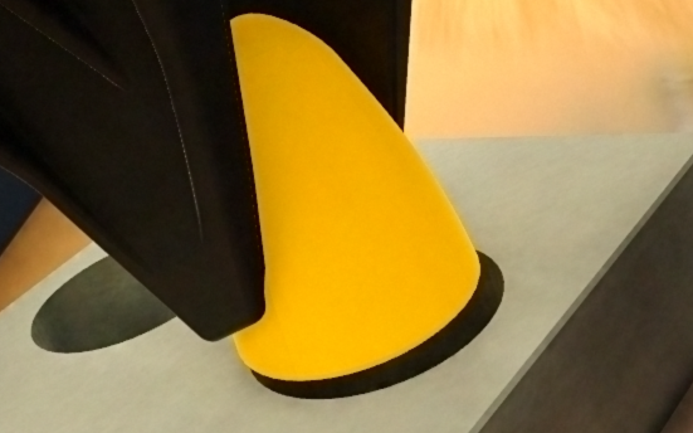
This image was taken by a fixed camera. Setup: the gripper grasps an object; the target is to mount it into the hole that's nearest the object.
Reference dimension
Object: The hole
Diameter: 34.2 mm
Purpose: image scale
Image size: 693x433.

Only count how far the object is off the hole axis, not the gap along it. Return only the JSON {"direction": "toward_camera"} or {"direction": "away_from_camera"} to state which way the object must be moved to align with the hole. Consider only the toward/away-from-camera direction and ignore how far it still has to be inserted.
{"direction": "toward_camera"}
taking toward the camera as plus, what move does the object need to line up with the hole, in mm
+1 mm
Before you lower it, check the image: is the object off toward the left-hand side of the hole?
Yes
